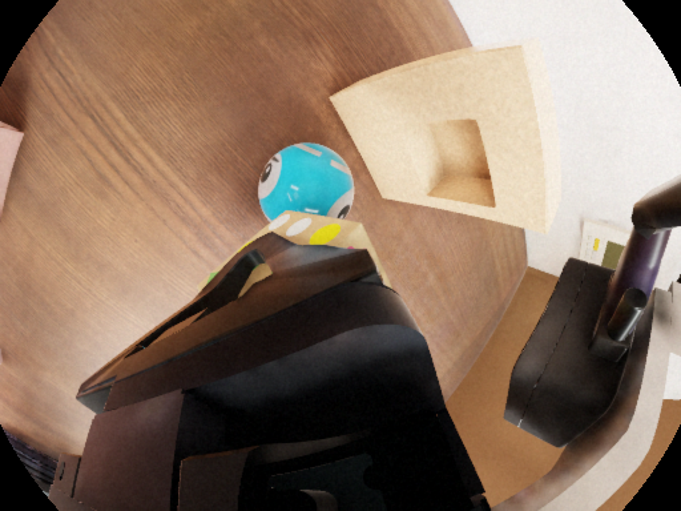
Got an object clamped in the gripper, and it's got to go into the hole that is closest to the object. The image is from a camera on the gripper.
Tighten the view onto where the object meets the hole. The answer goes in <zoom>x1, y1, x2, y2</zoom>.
<zoom>200, 40, 580, 420</zoom>
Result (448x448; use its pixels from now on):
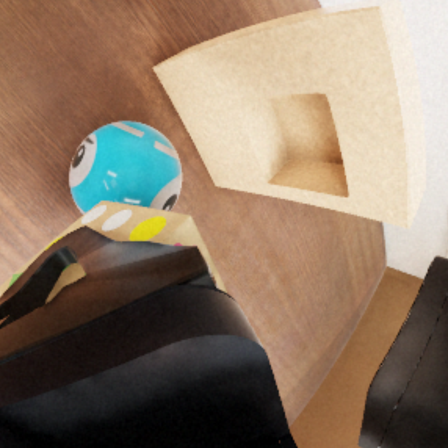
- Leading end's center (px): (172, 263)
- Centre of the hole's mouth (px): (291, 145)
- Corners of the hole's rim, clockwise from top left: (232, 100), (326, 92), (349, 198), (266, 183)
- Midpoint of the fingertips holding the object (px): (117, 297)
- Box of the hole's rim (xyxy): [232, 92, 349, 198]
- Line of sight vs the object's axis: 70°
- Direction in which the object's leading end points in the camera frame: [0.68, -0.64, 0.35]
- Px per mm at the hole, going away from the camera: 1.3
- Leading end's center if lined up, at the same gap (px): (170, 266)
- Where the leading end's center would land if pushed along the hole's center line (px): (296, 140)
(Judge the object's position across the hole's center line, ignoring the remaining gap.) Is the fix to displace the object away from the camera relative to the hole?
Yes
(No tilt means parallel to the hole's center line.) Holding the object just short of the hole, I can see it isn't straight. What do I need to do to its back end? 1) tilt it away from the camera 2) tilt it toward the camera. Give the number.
1
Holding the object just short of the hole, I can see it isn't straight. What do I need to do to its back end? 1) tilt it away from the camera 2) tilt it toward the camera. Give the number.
1
